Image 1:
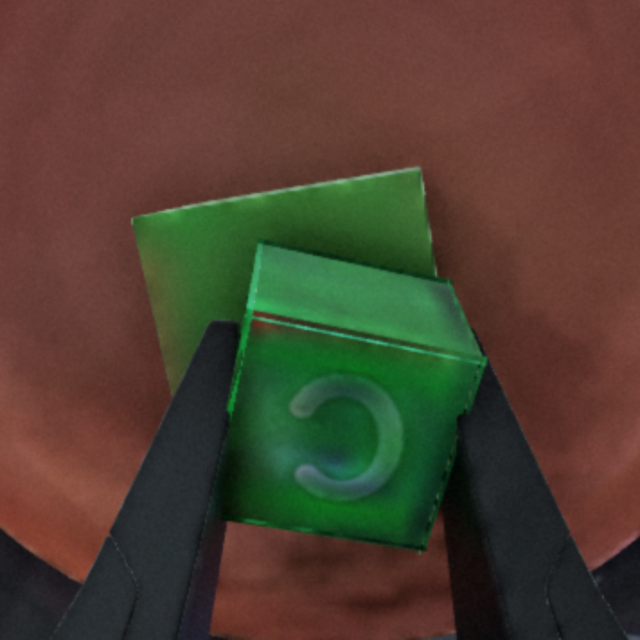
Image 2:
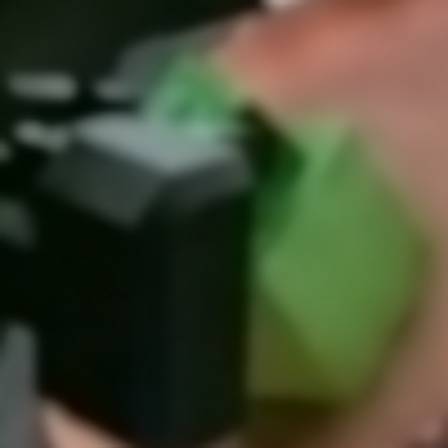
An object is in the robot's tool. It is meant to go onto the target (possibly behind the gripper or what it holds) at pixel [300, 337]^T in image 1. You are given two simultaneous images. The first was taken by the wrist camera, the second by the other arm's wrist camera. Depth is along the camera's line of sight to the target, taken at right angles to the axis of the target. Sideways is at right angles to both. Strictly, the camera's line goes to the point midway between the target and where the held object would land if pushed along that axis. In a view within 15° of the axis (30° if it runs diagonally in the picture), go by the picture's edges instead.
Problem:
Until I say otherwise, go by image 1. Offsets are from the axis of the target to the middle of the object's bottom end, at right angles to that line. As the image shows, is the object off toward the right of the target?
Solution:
Yes
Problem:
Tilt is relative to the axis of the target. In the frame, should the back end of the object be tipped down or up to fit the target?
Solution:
up
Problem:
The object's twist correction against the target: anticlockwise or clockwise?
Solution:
The twist correction is anticlockwise.
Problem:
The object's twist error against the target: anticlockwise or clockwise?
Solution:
The twist error is clockwise.
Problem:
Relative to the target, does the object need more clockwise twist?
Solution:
No.
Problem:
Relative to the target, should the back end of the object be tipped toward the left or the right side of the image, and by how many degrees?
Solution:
Toward the left side, 6.1 degrees
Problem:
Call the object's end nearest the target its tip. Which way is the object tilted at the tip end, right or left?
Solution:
Left
